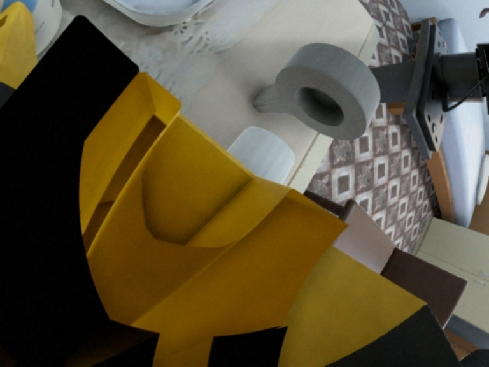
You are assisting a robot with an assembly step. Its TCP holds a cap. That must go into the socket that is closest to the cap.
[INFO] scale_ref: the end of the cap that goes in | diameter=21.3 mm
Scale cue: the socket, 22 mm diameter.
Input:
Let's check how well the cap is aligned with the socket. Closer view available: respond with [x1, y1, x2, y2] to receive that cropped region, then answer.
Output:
[220, 10, 420, 210]
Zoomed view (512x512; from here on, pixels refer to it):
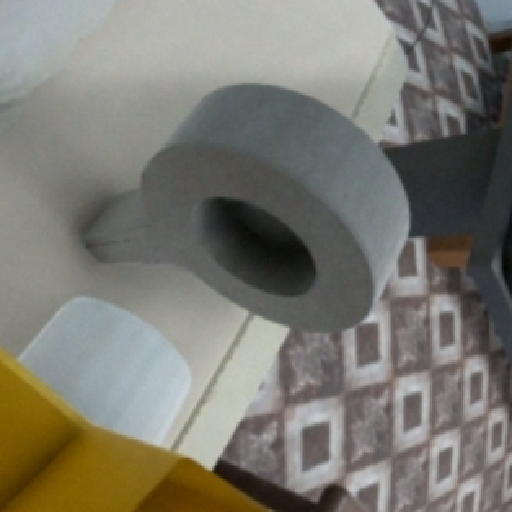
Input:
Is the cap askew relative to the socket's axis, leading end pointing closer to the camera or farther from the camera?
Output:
Farther
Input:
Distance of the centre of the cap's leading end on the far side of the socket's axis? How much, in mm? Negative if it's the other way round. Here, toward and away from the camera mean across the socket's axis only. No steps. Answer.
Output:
-4.1
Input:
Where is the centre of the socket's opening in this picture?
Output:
(252, 249)
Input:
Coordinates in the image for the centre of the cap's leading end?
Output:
(129, 343)
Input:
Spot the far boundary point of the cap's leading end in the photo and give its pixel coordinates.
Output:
(118, 365)
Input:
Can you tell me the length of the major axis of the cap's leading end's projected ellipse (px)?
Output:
151
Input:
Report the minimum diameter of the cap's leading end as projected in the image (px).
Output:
55
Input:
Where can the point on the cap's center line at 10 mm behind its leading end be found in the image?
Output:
(89, 402)
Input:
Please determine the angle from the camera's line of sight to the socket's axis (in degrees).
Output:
59
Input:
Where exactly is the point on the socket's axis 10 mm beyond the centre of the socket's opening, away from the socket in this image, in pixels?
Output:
(221, 296)
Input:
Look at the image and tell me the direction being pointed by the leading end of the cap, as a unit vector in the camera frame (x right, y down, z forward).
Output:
[0.55, -0.82, 0.16]
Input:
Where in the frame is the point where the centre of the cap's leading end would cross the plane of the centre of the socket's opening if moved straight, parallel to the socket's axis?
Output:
(220, 211)
